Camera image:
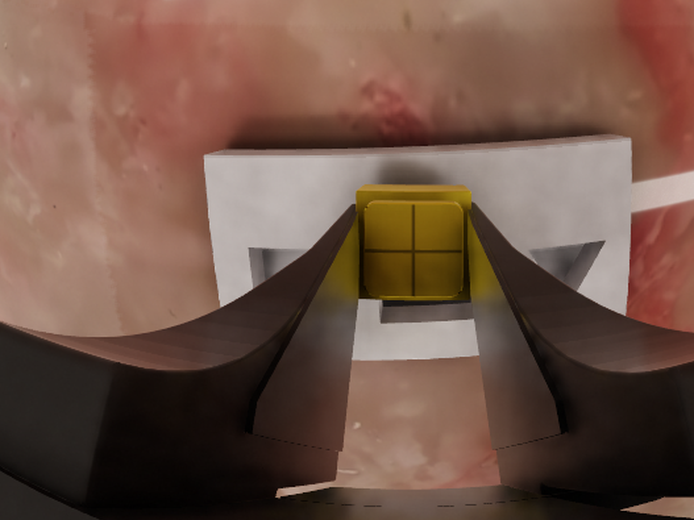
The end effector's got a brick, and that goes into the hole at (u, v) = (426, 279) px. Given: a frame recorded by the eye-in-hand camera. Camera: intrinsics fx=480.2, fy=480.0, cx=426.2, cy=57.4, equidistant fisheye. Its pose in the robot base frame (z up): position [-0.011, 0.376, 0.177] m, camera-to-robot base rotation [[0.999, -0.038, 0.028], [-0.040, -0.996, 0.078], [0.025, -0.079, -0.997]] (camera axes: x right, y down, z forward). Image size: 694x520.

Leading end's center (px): (414,234)
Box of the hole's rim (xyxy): [374, 231, 475, 323]
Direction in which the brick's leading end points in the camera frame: [-0.02, 0.17, 0.99]
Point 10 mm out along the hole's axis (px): (426,291)
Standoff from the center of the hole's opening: 9 mm
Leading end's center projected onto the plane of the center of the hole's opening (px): (414,226)
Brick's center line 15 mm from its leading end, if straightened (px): (414,249)

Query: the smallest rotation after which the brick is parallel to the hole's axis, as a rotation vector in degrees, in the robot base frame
[5, 0, 0]

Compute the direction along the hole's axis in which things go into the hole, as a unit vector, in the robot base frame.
[0.00, 0.00, -1.00]

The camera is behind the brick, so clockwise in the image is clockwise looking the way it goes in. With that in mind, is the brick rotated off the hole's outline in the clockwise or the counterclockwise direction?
It's rotated off in the clockwise direction.

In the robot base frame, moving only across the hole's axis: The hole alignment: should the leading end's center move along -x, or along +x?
+x

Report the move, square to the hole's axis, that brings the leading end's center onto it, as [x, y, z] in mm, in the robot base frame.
[3.2, -19.4, 0.0]

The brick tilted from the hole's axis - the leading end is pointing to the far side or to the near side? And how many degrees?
5 degrees to the far side

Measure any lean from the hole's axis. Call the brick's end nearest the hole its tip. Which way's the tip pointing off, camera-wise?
Away from the camera.

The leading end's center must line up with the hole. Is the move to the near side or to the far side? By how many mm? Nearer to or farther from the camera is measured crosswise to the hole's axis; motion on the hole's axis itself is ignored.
19 mm to the far side

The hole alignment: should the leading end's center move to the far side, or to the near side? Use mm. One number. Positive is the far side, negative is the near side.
19
